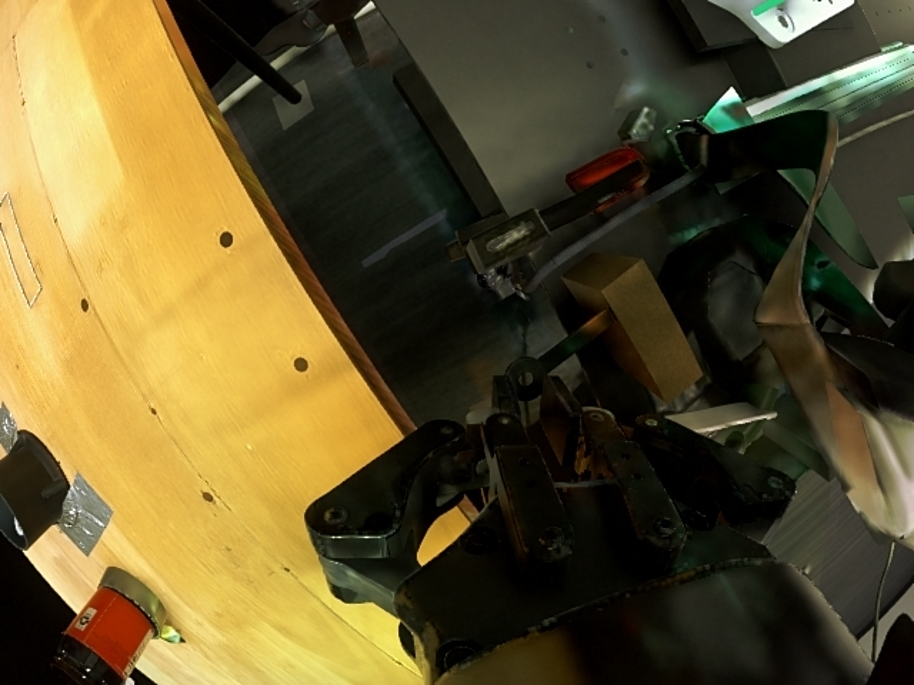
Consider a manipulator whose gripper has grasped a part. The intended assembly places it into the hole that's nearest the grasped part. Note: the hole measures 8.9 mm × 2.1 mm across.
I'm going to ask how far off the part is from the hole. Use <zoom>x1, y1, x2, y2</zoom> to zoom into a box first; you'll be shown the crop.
<zoom>520, 260, 670, 410</zoom>
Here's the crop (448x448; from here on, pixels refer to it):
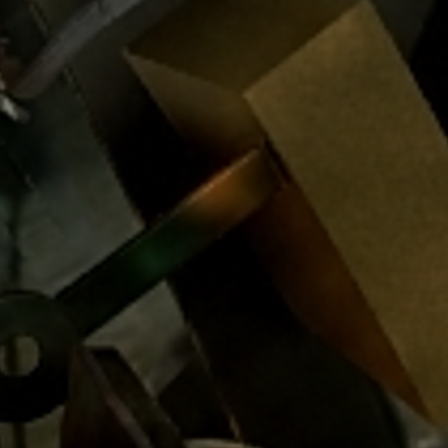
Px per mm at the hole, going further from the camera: 1.5
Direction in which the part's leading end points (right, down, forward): [0.79, -0.60, -0.14]
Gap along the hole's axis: 1.9 mm
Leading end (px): (271, 165)
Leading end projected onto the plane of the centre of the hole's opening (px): (281, 157)
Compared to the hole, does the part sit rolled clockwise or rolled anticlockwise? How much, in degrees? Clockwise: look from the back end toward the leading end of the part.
Can't tell exactly from this view: somewhere between 13° clockwise and 22° anticlockwise. I'd look again from closer, or from another side.
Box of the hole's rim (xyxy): [259, 134, 291, 183]
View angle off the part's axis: 78°
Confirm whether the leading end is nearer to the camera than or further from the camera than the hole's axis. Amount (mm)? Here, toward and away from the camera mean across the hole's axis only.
Can't tell exactly from this view: somewhere between 13.0 mm nearer and 1.0 mm nearer. A closer look or another angle would help.
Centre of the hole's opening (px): (275, 159)
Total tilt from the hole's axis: 1°
